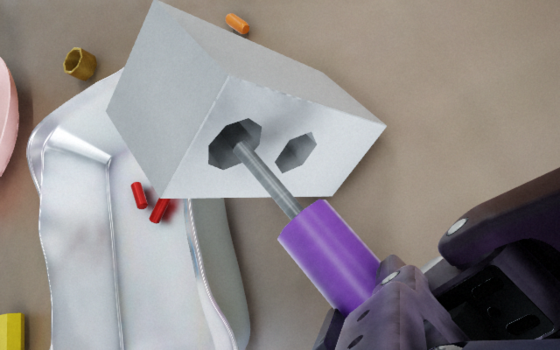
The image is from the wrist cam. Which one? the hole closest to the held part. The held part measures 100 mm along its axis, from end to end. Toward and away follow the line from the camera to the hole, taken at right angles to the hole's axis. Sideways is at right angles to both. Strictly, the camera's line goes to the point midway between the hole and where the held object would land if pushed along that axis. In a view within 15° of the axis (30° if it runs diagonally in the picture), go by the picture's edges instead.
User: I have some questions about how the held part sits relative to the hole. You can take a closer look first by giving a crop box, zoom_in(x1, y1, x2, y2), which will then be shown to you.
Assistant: zoom_in(160, 50, 450, 340)
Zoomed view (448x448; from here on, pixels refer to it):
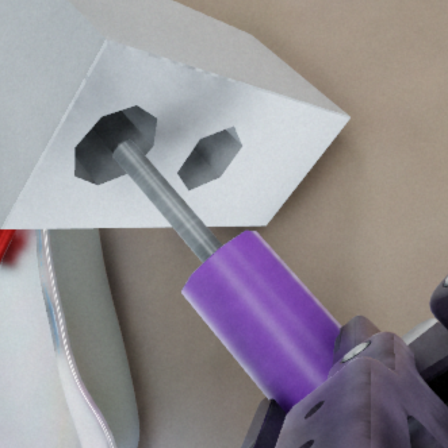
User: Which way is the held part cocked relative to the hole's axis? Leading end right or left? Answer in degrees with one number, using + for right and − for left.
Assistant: 0
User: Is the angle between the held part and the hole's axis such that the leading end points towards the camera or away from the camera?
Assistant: Towards
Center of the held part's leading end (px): (121, 146)
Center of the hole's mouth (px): (116, 146)
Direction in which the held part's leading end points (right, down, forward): [-0.63, -0.72, 0.29]
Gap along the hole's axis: 1.1 mm
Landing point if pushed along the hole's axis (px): (118, 143)
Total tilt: 12°
